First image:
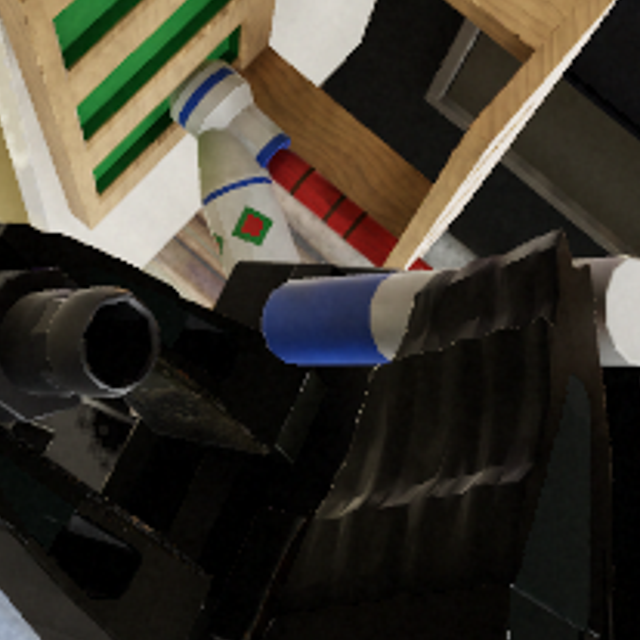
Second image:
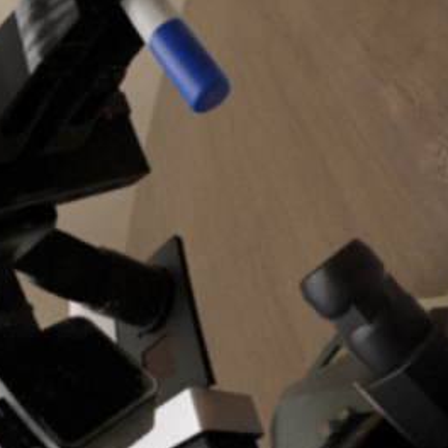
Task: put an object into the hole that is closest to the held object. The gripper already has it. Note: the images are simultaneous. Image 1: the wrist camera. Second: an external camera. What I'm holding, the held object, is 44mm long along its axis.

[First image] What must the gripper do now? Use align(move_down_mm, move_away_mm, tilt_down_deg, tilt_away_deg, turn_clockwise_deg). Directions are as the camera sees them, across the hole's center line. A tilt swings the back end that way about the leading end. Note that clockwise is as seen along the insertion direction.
align(1.6, 2.0, 0, 1, 0)
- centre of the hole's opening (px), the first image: [120, 341]
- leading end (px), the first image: [289, 322]
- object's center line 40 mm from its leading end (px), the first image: [597, 311]
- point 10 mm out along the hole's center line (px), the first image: [166, 340]
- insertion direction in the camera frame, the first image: [-0.70, 0.14, 0.70]
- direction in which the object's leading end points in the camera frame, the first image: [-0.68, 0.14, 0.72]
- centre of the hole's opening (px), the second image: [327, 260]
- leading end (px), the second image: [213, 99]
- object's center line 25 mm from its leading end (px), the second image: [149, 8]
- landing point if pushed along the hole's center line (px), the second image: [335, 254]
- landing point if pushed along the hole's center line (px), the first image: [107, 328]
